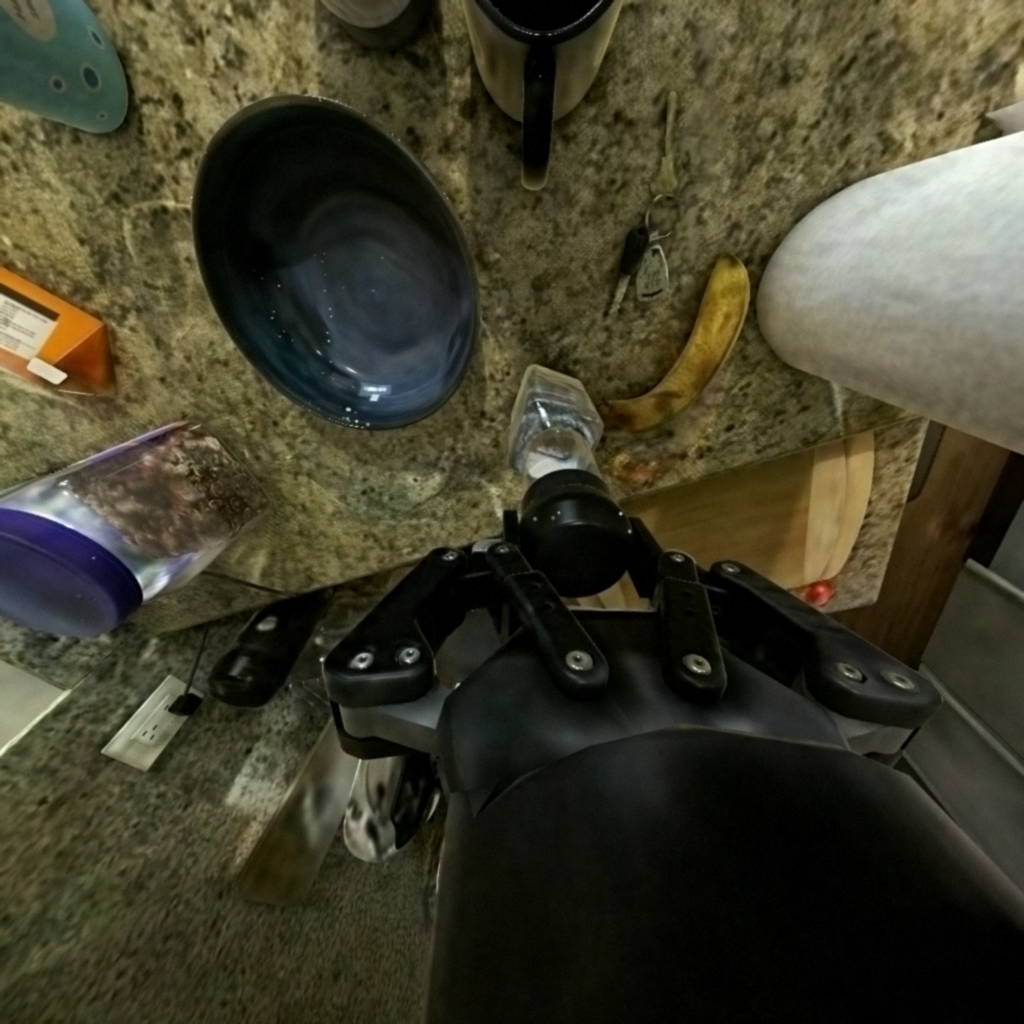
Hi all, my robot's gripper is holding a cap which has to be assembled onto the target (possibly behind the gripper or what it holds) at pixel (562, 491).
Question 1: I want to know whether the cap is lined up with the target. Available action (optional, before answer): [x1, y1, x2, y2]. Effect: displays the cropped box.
[500, 420, 660, 580]
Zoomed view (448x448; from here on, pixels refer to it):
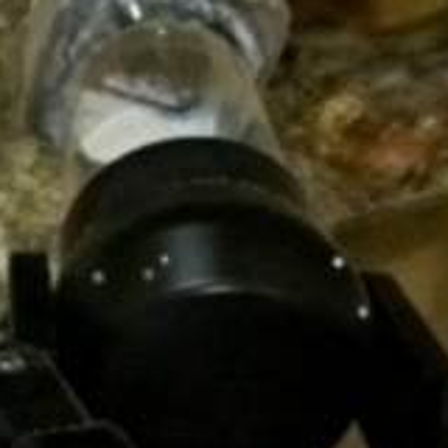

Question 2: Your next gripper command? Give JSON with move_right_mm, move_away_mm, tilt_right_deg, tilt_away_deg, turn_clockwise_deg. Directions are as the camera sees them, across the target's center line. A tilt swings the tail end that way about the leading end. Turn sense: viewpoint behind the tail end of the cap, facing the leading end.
{"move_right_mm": -0.5, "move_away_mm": -3.0, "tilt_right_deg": 0, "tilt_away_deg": -1, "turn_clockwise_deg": 0}

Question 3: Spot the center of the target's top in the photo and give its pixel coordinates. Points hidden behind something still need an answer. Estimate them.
x=175, y=201

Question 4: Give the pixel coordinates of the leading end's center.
x=186, y=248

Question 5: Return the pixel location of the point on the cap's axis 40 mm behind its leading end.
x=215, y=396

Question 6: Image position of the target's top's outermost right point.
x=285, y=180

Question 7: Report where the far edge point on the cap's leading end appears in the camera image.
x=203, y=344

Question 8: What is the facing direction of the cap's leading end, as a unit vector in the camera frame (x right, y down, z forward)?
[0.02, -0.58, 0.82]

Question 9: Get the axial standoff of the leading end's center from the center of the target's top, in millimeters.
13 mm

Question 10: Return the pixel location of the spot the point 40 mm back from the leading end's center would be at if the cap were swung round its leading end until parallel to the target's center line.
x=213, y=394

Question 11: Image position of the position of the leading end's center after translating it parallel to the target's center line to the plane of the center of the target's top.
x=179, y=213
